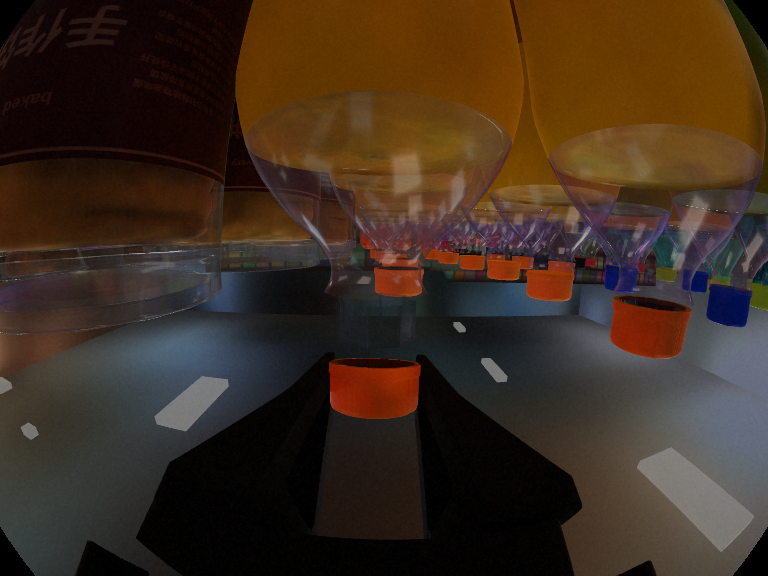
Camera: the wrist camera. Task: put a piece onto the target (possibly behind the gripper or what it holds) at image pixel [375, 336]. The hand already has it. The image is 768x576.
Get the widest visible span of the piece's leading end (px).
93
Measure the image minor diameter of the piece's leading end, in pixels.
10
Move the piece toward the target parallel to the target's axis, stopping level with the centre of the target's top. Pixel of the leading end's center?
(375, 336)
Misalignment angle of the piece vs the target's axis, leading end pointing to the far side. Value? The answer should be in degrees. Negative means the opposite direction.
16
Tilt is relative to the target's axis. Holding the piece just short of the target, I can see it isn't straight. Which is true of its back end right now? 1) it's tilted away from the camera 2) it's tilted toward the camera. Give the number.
2
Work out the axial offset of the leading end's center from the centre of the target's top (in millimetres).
9.6
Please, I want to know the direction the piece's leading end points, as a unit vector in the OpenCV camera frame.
[0.03, -0.99, 0.13]
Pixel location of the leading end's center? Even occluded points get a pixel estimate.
(375, 362)
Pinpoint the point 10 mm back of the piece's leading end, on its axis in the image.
(374, 391)
